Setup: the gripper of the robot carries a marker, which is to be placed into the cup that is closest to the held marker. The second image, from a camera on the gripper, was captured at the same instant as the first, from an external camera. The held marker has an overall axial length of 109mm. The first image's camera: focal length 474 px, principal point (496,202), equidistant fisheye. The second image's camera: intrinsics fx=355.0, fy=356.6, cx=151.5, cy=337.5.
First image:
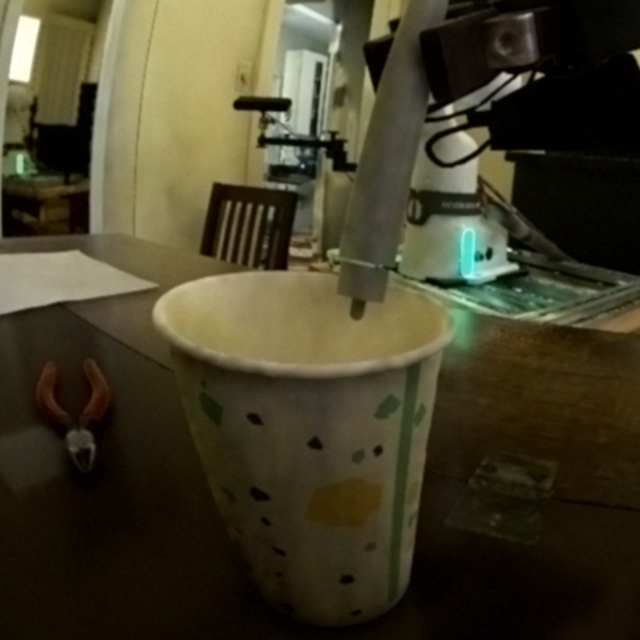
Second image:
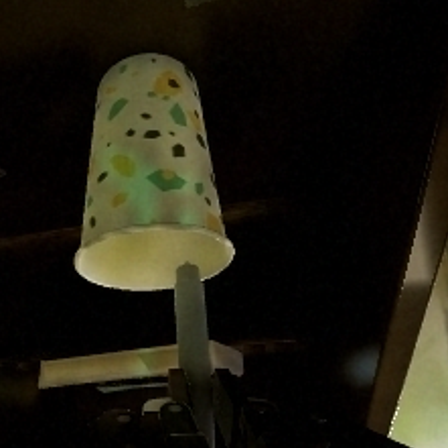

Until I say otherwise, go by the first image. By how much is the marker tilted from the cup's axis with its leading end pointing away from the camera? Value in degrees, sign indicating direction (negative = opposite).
-11
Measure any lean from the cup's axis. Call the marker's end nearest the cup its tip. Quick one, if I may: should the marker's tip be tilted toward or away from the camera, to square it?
Away
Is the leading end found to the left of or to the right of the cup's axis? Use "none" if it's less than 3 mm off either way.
Right
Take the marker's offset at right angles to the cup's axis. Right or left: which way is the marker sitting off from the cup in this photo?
right
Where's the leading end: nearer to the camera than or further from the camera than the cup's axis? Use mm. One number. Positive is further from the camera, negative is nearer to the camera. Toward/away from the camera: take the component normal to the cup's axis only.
-11.1
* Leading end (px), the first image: (355,320)
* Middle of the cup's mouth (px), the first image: (304,307)
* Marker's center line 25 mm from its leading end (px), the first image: (371,231)
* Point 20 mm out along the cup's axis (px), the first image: (305,240)
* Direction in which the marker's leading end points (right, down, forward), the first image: [-0.16, 0.97, -0.18]
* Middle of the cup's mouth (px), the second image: (154,265)
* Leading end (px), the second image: (186,261)
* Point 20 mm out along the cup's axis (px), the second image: (156,299)
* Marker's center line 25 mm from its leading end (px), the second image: (189,300)
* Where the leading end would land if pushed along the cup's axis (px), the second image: (186,261)
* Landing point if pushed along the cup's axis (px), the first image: (355,321)
